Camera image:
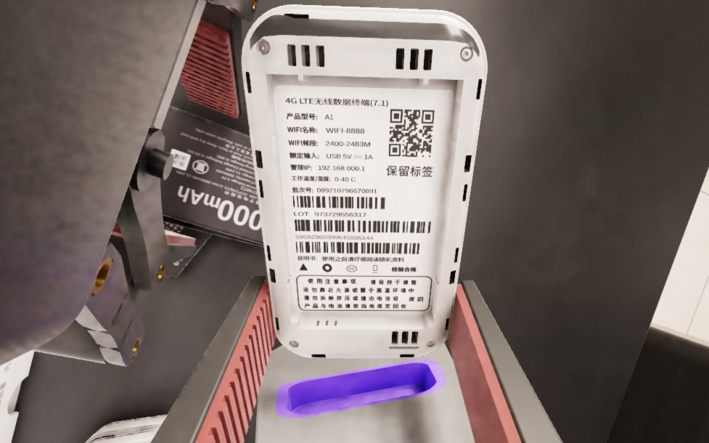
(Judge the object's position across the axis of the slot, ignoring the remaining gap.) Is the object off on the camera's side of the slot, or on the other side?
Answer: the camera's side

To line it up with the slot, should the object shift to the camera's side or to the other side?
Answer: the other side

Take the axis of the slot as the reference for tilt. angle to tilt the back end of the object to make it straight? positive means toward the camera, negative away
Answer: +8°

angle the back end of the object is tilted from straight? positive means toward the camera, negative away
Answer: -8°

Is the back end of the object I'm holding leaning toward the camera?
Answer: No.

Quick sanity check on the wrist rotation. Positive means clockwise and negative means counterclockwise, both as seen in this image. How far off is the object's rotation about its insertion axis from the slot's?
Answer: 11°

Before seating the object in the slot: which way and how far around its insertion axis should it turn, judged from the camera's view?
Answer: counterclockwise 11°

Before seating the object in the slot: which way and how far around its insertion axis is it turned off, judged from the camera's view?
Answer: clockwise 11°
